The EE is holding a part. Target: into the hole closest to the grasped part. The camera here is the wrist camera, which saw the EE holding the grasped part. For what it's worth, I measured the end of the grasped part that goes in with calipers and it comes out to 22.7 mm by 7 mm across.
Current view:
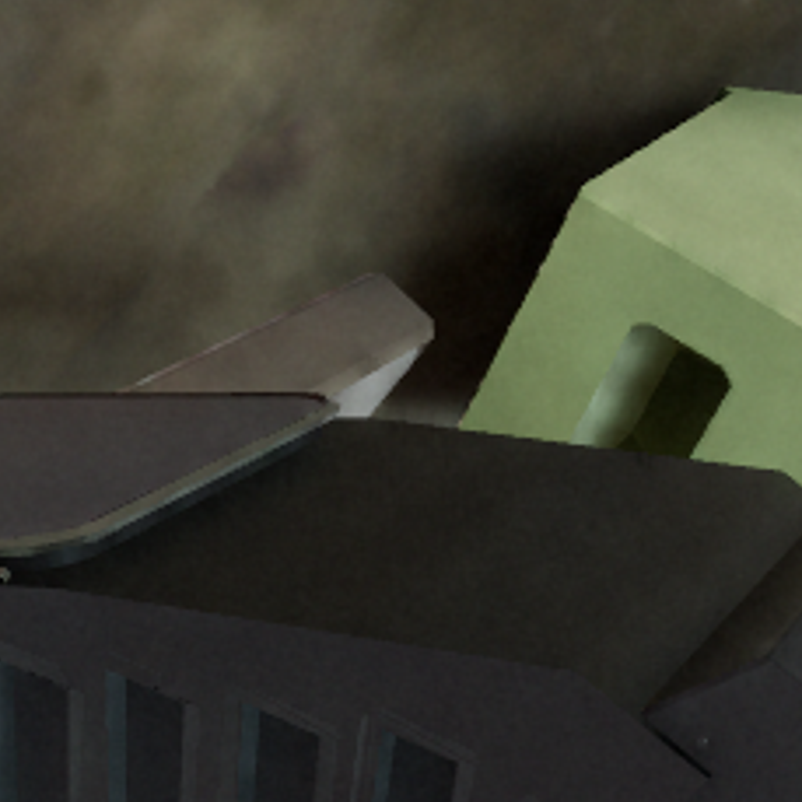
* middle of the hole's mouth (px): (616, 471)
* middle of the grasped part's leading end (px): (332, 394)
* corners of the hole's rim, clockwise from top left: (637, 315), (737, 375), (596, 620), (504, 560)
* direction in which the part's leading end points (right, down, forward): [0.40, -0.23, 0.89]
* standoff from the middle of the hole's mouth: 11.2 mm
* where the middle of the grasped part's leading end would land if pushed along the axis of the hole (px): (390, 355)
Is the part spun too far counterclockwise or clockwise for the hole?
Clockwise
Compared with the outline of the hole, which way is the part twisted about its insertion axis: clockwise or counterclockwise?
It's twisted clockwise.
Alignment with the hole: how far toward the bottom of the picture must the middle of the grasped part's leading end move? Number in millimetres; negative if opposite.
7.2
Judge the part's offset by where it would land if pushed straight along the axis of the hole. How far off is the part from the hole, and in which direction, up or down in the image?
7.2 mm up
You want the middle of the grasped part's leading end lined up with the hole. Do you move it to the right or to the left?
right
